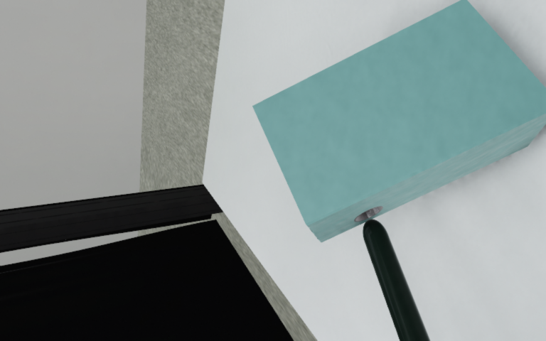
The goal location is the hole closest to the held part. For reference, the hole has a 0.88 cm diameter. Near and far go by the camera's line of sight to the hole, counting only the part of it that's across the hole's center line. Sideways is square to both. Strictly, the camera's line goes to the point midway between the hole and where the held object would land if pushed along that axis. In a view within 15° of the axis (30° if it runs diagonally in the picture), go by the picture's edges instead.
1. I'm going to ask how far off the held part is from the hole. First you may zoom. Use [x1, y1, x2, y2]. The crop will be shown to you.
[320, 190, 420, 290]
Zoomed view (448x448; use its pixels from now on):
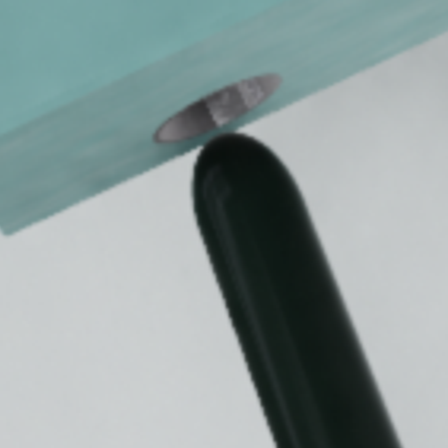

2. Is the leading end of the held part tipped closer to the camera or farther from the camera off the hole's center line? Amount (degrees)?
Farther, 12 degrees

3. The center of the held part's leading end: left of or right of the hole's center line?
Left

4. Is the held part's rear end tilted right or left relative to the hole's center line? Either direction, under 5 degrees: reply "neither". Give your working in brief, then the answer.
Leading end at [221, 136]
10 mm back along its center line: [269, 263]
If it were straight, that would be at [289, 263]
The difference has a component of 17.1 px left
At about 14.72 px/mm, that's 17.1 / 14.72 = 1.2 mm
Its rear end leans asin(1.2 / 10) = 7° that way, so its leading end points right
Answer: Left

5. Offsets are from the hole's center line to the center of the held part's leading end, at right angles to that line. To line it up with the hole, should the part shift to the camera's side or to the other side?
the camera's side

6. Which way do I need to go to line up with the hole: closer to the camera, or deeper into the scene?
Closer to the camera.

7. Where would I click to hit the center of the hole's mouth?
[217, 109]

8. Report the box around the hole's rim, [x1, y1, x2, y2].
[159, 77, 276, 140]

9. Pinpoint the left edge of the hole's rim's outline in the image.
[159, 138]

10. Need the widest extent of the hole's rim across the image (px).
129 px

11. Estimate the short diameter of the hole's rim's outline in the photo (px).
31 px

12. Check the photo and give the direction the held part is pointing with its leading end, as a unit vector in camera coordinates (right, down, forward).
[-0.19, -0.79, 0.58]

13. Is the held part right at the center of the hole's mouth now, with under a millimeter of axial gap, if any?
Yes

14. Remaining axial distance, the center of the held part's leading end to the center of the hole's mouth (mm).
0.6 mm

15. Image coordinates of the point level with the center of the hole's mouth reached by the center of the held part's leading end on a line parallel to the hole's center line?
[217, 128]

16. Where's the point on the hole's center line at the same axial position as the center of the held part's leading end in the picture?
[221, 117]
